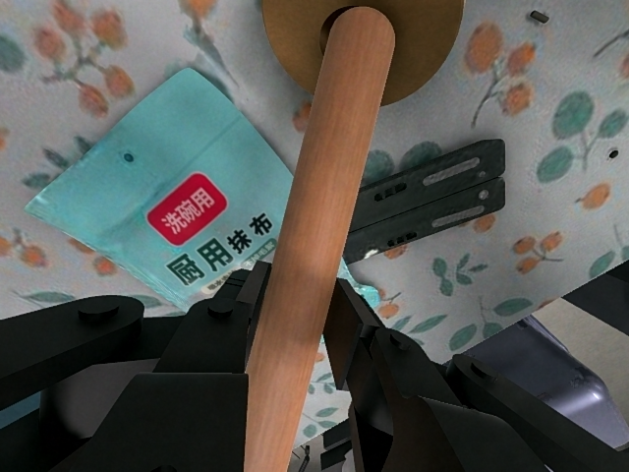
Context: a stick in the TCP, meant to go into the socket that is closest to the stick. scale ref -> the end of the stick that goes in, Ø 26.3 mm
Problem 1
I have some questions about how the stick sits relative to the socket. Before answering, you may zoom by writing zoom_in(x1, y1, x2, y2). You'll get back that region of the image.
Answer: zoom_in(300, 0, 610, 310)
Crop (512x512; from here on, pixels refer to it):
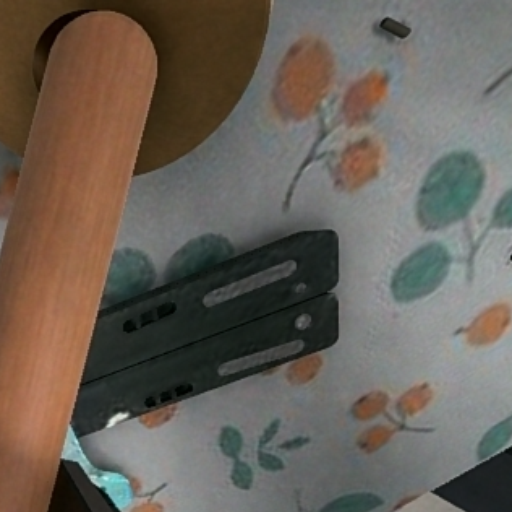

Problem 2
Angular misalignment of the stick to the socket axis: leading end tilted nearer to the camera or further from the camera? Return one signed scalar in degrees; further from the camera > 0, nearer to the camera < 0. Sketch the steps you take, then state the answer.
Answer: If it were straight, the stick would be seen about 42° from end-on
It's seen about 47° from end-on
Its rear end leans 47 - 42 = 5° further from the camera, so its leading end points nearer to the camera
Answer: -5

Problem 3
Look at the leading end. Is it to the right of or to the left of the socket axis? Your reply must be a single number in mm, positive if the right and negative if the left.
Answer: 3.3

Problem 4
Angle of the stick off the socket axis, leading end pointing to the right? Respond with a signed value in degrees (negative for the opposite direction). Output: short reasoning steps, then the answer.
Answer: Leading end at (103, 62)
50 mm back along its center line: (52, 267)
If it were straight, that would be at (57, 261)
The difference has a component of 3.4 px to the left
At about 4.18 px/mm, that's 3.4 / 4.18 = 0.8 mm
Its rear end leans asin(0.8 / 50) = 1° that way, so its leading end points to the right
Answer: 1

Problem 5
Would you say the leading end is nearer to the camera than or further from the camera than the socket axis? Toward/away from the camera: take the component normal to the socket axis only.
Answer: Nearer

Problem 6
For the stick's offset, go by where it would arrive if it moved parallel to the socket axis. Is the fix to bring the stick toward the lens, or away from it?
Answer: Away from the lens, 6.4 mm.
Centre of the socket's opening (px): (87, 76)
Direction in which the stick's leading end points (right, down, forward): [0.24, -0.97, -0.04]
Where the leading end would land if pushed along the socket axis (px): (105, 53)
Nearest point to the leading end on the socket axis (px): (85, 84)
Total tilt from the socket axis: 5 degrees
